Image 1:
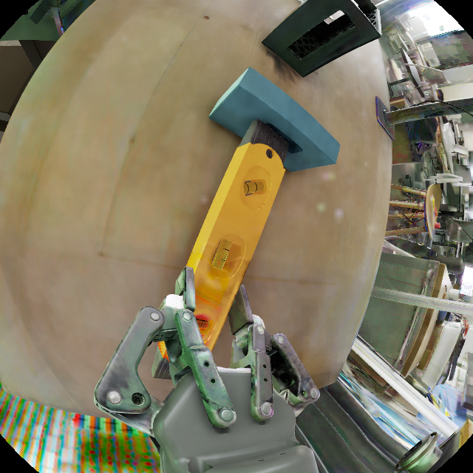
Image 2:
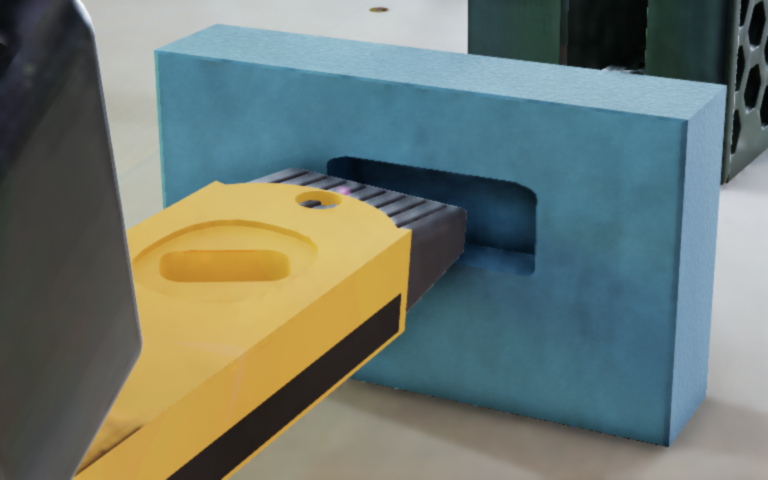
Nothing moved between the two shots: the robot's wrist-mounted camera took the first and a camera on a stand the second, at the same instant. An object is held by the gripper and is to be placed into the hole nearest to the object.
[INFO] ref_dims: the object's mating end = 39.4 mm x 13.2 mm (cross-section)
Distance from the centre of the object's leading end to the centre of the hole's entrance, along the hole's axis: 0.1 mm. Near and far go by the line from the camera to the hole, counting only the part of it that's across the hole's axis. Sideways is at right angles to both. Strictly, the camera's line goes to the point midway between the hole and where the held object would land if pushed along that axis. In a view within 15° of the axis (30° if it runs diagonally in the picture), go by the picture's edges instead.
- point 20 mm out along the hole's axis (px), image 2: (382, 248)
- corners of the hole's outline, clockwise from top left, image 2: (326, 153), (537, 185), (534, 277), (328, 241)
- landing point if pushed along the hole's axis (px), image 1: (271, 132)
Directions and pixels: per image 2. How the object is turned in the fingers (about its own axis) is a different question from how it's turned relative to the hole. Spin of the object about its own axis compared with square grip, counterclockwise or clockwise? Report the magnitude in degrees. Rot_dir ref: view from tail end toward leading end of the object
5° clockwise
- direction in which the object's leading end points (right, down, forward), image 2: [0.45, -0.33, 0.83]
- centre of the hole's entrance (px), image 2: (428, 214)
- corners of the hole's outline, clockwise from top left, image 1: (256, 128), (268, 121), (304, 150), (291, 154)
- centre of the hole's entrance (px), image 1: (281, 139)
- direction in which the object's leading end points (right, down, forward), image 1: [0.37, -0.92, 0.08]
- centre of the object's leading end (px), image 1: (271, 132)
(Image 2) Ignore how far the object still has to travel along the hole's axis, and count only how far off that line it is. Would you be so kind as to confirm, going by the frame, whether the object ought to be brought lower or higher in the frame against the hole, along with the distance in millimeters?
Lower, 6.8 mm
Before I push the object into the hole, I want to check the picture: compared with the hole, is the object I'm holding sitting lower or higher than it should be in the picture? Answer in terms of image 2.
higher
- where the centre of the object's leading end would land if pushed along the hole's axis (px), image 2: (377, 207)
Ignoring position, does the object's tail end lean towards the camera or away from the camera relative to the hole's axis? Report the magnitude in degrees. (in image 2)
0°
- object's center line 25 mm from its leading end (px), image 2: (316, 249)
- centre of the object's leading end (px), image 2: (377, 207)
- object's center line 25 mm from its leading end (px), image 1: (262, 154)
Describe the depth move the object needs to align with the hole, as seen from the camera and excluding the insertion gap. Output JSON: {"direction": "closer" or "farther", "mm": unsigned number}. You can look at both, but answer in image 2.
{"direction": "closer", "mm": 8.7}
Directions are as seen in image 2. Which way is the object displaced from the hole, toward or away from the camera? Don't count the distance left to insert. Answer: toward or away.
away
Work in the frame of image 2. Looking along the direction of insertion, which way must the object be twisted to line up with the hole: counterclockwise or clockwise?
counterclockwise
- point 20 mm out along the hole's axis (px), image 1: (274, 156)
